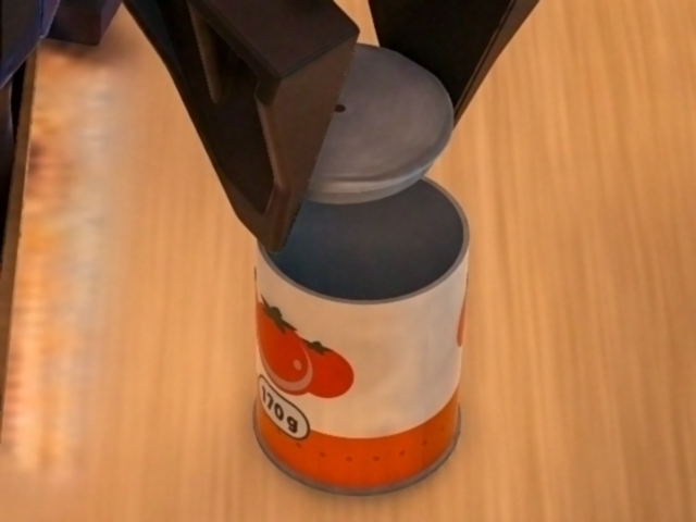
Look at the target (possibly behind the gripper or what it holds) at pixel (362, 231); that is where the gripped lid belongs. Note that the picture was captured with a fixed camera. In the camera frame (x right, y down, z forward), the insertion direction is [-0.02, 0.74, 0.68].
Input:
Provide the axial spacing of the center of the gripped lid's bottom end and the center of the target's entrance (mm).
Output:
20.5 mm
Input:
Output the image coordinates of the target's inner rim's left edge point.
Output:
(260, 228)
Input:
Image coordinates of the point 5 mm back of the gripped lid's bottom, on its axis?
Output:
(339, 118)
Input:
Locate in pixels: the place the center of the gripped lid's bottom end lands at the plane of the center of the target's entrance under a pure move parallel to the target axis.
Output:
(337, 213)
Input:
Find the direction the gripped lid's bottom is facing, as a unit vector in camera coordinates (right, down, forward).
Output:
[-0.01, 0.73, 0.68]
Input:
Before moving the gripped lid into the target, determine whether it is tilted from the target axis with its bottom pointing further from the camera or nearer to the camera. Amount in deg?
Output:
0 deg
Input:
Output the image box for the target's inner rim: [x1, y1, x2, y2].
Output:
[261, 165, 463, 300]
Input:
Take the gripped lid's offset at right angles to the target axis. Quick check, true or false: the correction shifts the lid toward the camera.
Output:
True
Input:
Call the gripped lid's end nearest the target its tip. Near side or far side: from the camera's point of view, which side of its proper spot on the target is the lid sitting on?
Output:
Far side
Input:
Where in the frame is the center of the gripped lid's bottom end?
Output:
(339, 137)
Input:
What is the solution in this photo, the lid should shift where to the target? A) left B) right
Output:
B
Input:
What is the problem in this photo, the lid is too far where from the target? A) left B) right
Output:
A
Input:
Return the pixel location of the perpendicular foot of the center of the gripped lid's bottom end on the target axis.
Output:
(364, 155)
